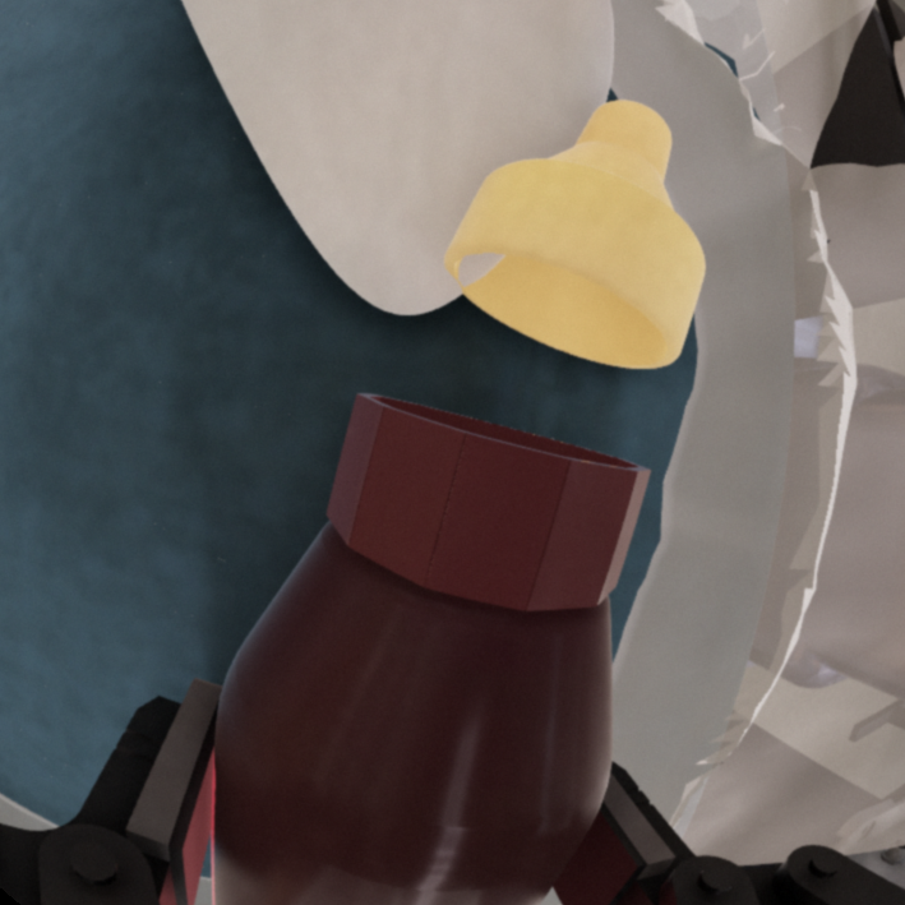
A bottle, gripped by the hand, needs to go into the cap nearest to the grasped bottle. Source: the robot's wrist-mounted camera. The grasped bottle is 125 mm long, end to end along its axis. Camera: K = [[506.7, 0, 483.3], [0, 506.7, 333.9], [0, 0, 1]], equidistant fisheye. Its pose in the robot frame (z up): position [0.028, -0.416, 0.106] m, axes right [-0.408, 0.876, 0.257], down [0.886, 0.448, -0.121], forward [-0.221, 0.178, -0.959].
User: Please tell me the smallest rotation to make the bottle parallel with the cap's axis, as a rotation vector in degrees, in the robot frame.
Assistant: [0, -4, -10]
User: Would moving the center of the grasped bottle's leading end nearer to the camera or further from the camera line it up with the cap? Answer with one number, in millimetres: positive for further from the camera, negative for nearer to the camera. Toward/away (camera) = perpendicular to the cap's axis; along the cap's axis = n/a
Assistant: 18.4
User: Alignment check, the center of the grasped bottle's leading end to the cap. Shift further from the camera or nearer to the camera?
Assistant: Further
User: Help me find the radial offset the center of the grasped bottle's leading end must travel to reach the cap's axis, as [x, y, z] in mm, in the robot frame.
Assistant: [0.0, 5.9, -17.4]
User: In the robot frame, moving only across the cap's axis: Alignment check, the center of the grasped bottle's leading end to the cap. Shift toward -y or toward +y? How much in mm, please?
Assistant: +y, 5.9 mm
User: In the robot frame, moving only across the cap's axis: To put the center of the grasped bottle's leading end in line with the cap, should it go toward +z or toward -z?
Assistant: -z
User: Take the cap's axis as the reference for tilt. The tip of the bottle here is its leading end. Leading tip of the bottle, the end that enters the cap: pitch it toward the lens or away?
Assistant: Away
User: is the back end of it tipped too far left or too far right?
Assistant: right
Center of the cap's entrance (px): (557, 316)
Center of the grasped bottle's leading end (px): (504, 431)
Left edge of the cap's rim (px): (453, 272)
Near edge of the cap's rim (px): (575, 274)
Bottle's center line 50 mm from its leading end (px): (411, 747)
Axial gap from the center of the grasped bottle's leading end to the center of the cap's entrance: 22.6 mm
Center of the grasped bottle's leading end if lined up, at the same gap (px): (504, 439)
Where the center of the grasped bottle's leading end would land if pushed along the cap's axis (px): (571, 275)
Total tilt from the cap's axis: 11 degrees
